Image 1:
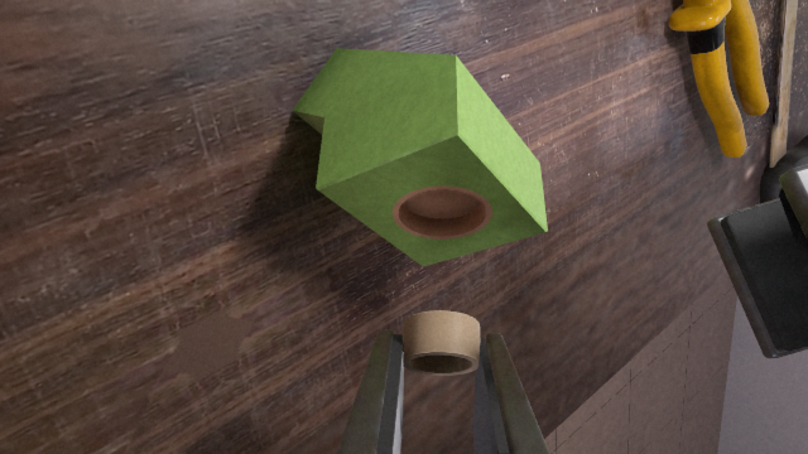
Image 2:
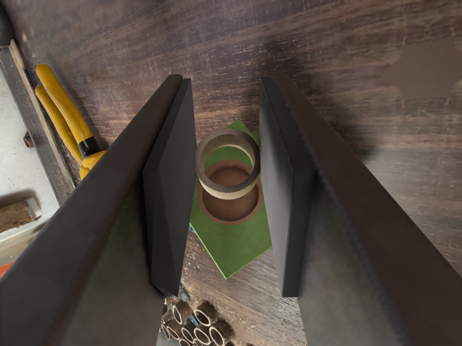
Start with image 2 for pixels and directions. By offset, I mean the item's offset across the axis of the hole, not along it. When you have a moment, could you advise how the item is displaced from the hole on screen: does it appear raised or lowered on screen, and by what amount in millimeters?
Raised, 2 mm
